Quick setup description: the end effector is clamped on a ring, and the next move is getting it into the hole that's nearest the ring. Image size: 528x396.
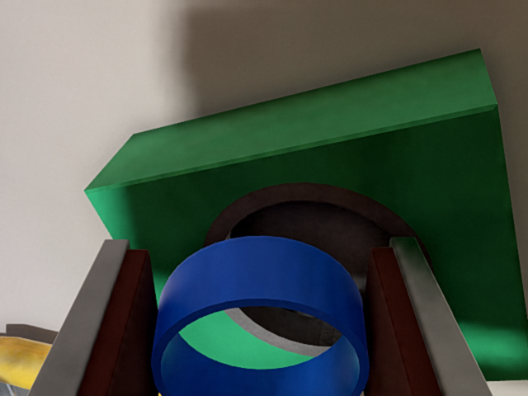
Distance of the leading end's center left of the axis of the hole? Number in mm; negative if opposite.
7.4
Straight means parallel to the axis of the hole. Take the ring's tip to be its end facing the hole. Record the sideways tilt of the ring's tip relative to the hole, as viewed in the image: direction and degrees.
Left, 12.0°
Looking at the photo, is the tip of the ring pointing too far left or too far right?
It's pointing too far left.
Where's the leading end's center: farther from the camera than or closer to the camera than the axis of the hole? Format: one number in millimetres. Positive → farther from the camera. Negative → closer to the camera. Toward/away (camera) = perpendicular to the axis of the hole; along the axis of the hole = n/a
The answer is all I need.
-1.1
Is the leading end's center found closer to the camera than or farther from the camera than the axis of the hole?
closer
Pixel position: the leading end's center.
(260, 312)
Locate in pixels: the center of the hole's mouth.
(313, 280)
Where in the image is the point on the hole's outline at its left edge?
(220, 255)
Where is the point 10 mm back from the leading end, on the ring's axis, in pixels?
(260, 362)
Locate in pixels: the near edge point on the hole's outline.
(335, 204)
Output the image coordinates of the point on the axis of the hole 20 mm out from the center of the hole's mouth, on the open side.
(294, 370)
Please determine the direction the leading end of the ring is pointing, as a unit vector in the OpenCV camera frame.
[0.01, -0.58, 0.81]
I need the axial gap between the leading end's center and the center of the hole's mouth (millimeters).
11.5 mm
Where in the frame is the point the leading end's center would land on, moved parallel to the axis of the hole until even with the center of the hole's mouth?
(274, 265)
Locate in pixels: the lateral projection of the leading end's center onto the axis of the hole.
(303, 328)
